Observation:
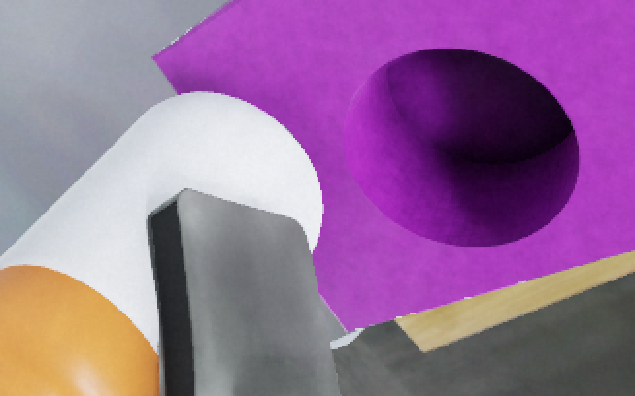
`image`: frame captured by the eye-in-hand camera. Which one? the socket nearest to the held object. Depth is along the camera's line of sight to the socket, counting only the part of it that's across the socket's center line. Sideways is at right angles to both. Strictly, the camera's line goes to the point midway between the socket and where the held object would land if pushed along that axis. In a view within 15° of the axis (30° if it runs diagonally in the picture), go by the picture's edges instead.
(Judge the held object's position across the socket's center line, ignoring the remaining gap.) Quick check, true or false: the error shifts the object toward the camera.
False
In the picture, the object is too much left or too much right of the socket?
Too much left
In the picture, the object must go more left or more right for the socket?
More right
